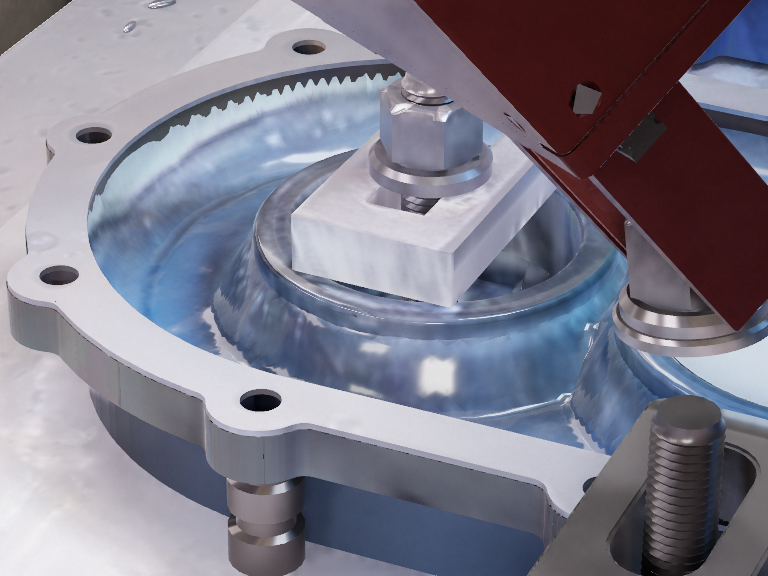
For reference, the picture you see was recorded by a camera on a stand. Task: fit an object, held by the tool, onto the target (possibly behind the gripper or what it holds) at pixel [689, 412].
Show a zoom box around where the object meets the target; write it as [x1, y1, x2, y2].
[498, 180, 768, 450]
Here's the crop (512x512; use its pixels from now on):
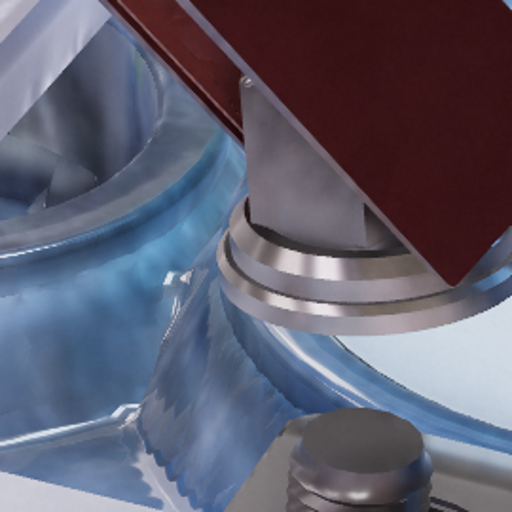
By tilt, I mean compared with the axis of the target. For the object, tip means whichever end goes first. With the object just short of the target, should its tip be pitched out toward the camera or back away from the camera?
Back away from the camera
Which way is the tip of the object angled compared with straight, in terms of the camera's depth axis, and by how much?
Toward the camera, 4.4°
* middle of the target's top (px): (362, 440)
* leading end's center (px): (376, 263)
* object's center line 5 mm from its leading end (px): (373, 219)
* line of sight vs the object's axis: 63.8°
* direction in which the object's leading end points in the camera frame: [0.11, 0.90, 0.42]
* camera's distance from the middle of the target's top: 55.5 cm
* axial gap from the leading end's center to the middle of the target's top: 0.0212 m
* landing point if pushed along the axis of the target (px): (364, 440)
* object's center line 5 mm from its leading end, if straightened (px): (380, 221)
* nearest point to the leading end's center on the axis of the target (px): (375, 263)
